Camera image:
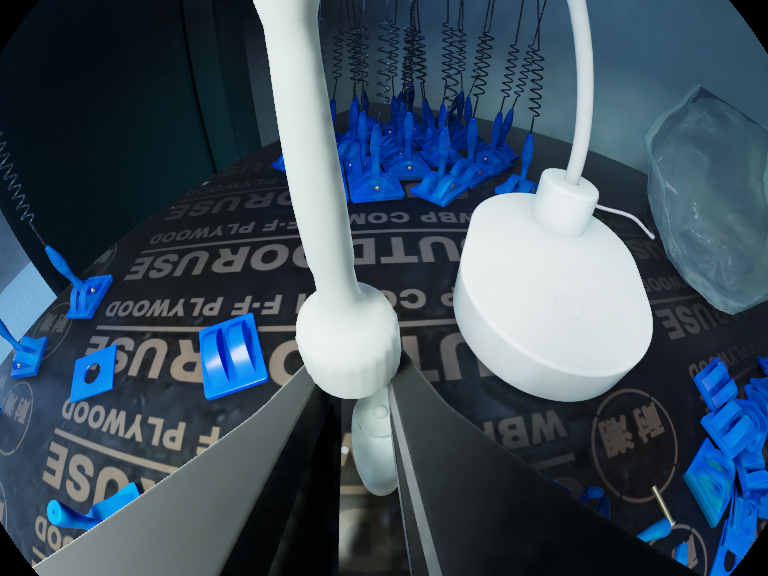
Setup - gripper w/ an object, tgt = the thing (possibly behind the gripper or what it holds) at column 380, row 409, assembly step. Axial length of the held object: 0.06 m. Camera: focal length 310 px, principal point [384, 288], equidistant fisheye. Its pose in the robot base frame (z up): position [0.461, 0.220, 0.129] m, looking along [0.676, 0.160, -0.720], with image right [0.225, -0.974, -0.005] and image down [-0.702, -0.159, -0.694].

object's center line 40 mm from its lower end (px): [310, 153]
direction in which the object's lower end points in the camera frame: [0.02, 0.63, 0.78]
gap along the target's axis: 26 mm
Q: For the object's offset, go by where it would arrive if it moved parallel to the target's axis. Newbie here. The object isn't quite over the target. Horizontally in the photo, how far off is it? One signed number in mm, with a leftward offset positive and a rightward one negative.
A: +5 mm
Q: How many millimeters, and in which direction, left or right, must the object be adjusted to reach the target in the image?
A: 5 mm, right
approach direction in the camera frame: [0.01, 0.69, 0.72]
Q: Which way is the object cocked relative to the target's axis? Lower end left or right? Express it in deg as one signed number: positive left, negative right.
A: -2
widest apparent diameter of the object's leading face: 95 px
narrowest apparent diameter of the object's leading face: 84 px
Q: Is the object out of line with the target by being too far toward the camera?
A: No
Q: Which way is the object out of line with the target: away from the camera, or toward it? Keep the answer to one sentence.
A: It is out of line away from the camera.
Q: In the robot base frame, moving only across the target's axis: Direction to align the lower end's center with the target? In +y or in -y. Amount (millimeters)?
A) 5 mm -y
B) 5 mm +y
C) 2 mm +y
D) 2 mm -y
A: A
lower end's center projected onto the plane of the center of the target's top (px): [361, 406]
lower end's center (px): [353, 354]
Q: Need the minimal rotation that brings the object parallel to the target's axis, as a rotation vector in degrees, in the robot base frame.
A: [0, 5, 0]
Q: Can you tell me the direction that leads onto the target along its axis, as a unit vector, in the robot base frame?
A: [0.00, 0.00, -1.00]
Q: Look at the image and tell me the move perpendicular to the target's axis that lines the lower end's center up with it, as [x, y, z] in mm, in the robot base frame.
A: [0.3, -5.0, 0.0]
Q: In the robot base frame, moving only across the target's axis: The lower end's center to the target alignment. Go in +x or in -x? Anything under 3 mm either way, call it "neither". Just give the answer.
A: neither
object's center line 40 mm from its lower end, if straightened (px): [324, 139]
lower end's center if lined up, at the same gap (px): [378, 358]
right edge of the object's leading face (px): [400, 349]
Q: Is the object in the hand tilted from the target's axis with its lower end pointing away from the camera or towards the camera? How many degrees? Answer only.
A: away, 5°
